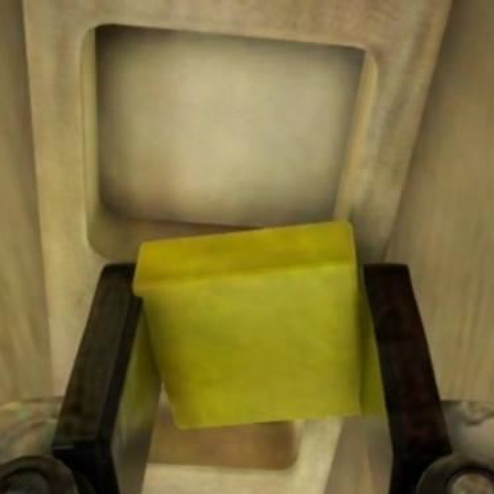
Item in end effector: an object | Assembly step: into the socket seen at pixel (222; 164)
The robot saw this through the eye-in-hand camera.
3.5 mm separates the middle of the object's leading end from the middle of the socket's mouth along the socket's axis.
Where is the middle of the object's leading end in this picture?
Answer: (258, 307)

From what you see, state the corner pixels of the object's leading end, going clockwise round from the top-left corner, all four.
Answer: (139, 239), (350, 216), (364, 366), (182, 382)

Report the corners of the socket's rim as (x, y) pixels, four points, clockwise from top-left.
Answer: (79, 20), (386, 49), (335, 277), (86, 258)

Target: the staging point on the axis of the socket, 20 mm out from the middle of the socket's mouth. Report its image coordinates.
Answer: (219, 249)

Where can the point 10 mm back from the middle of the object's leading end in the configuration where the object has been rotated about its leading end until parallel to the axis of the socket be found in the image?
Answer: (259, 351)

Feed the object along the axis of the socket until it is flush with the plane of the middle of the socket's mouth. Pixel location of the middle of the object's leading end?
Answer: (258, 292)

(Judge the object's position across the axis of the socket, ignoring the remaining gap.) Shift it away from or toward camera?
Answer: Toward

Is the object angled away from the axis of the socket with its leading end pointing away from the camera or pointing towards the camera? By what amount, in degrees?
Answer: 0°

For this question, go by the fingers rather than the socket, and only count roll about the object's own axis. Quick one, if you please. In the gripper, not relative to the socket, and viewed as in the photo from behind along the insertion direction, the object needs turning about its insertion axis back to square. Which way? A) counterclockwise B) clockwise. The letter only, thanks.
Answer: B

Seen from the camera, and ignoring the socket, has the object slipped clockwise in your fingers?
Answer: No

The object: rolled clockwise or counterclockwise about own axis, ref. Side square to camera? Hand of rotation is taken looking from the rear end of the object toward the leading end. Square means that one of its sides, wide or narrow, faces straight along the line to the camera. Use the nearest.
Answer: Counterclockwise

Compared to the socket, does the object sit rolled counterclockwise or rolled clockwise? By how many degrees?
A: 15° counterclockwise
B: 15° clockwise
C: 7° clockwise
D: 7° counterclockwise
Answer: A

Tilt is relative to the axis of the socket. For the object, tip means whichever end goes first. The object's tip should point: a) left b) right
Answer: a
